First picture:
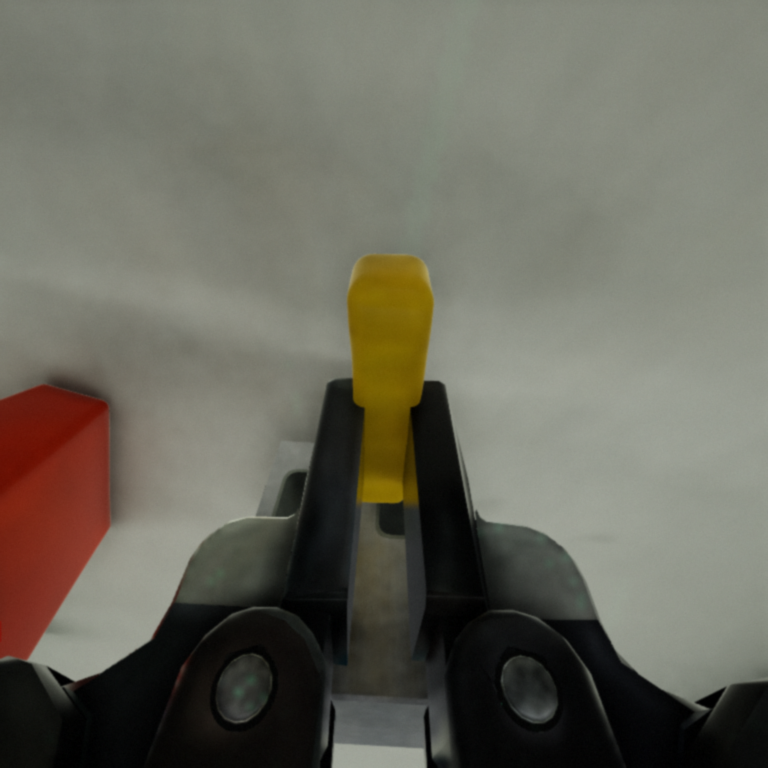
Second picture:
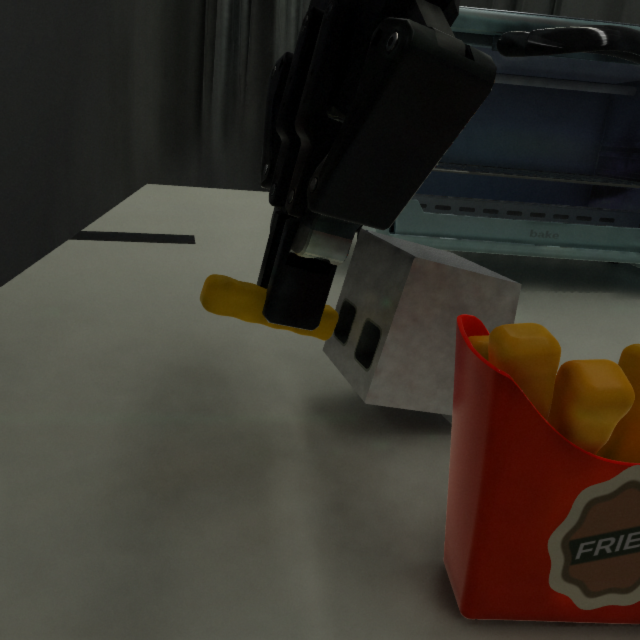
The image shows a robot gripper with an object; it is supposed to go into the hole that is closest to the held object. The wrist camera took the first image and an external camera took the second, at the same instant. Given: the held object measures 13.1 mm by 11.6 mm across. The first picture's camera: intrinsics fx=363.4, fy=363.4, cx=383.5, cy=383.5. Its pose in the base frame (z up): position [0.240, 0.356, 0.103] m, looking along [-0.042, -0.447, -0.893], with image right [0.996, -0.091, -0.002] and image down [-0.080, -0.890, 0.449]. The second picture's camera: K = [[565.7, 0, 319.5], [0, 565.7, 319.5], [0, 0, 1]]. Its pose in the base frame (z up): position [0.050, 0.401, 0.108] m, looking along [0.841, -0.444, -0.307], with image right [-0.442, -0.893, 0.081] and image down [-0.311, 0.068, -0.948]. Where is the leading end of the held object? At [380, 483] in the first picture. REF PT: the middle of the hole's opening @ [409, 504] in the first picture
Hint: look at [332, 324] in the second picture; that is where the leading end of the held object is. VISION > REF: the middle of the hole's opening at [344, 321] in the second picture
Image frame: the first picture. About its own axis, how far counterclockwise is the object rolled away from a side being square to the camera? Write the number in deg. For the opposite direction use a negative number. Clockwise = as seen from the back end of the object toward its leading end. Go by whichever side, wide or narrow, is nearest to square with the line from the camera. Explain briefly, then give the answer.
Across its leading end, its midline runs from [358, 481] to [402, 484]
Square to the camera, that would run from [358, 482] to [402, 484]
So it's rolled about 1° clockwise
So: -1
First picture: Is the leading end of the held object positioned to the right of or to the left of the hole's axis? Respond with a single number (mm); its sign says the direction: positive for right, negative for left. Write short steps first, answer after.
Leading end at [380, 483], hole at [409, 504]
Gap along the axis ≈ 8.2 mm
Pushed straight in, it lands at [379, 503]
Its miss has a component of 30.2 px left
Scale that way ≈ 4.1 px/mm
Offset = 30.2 / 4.1 = 7.4 mm
So: -7.4
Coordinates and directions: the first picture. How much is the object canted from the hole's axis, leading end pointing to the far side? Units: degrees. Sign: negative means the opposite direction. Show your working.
Leading end at [380, 483]
50 mm back along its center line: [389, 281]
If it were straight, that would be at [394, 271]
The difference has a component of 10.0 px to the near side
At about 2.87 px/mm, that's 10.0 / 2.87 = 3.5 mm
Its back end leans asin(3.5 / 50) = 4° that way, so its leading end points to the far side
So: 4
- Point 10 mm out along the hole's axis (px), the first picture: [413, 479]
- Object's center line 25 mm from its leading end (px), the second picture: [274, 308]
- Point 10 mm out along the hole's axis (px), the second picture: [322, 317]
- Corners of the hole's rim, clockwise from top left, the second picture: [344, 298], [357, 309], [345, 346], [333, 333]
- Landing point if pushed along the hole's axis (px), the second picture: [351, 327]
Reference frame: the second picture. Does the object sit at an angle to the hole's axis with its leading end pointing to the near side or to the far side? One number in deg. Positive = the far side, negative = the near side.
2
